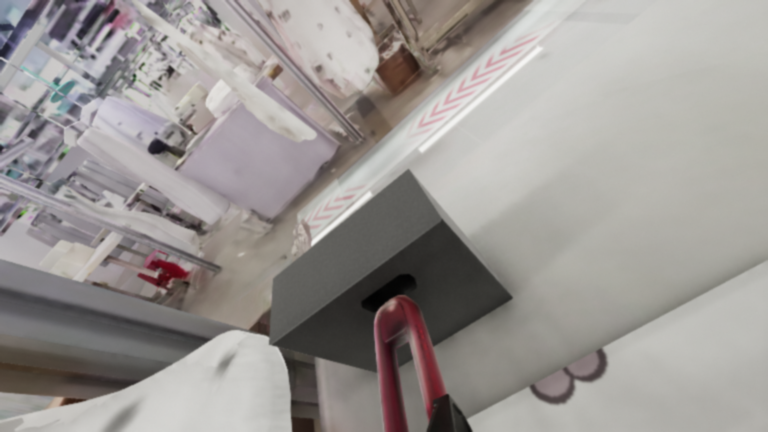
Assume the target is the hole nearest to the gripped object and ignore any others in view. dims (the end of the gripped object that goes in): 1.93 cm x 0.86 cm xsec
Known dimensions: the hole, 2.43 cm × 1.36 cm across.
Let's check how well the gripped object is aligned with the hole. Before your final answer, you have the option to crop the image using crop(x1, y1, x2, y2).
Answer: crop(290, 162, 560, 432)
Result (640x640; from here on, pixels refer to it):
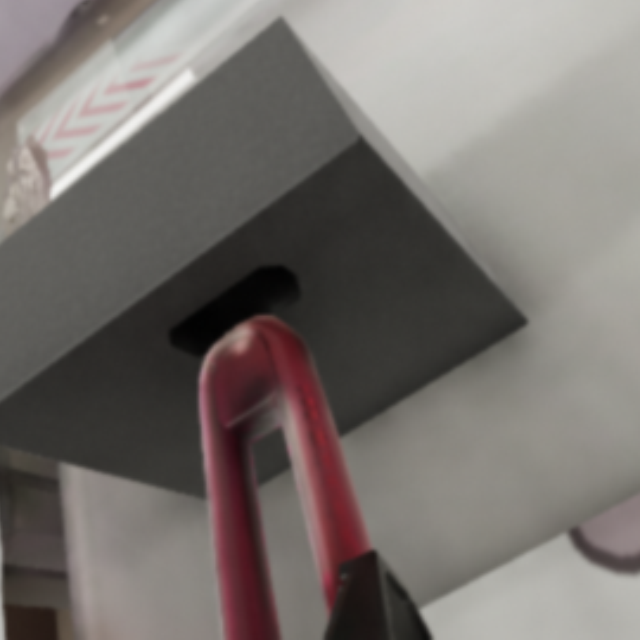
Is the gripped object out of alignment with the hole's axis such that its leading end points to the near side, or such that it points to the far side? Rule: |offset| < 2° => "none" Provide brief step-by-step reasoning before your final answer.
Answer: If it were straight, the gripped object would be seen about 59° from end-on
It's seen about 53° from end-on
Its rear end leans 59 - 53 = 6° to the near side, so its leading end points to the far side
So: Far side
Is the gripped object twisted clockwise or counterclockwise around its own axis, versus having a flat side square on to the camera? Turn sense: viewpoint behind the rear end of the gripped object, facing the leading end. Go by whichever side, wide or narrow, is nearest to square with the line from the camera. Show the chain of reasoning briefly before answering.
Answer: Across its leading end, its midline runs from (220, 347) to (273, 314)
Square to the camera, that would run from (212, 337) to (279, 324)
So it's rolled about 32° counterclockwise
So: Counterclockwise
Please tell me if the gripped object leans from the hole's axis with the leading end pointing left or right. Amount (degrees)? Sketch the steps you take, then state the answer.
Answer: Leading end at (246, 330)
30 mm back along its center line: (283, 526)
If it were straight, that would be at (311, 527)
The difference has a component of 26.5 px left
At about 7.84 px/mm, that's 26.5 / 7.84 = 3.4 mm
Its rear end leans asin(3.4 / 30) = 7° that way, so its leading end points right
So: Right, 7°
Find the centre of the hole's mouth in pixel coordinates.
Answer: (237, 313)
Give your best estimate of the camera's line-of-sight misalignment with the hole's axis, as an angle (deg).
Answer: 57°
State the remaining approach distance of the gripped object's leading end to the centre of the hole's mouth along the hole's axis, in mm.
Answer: 3.8 mm
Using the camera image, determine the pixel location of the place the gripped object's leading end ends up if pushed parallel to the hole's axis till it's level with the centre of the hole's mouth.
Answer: (239, 311)
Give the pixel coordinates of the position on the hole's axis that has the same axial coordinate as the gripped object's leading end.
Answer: (243, 332)
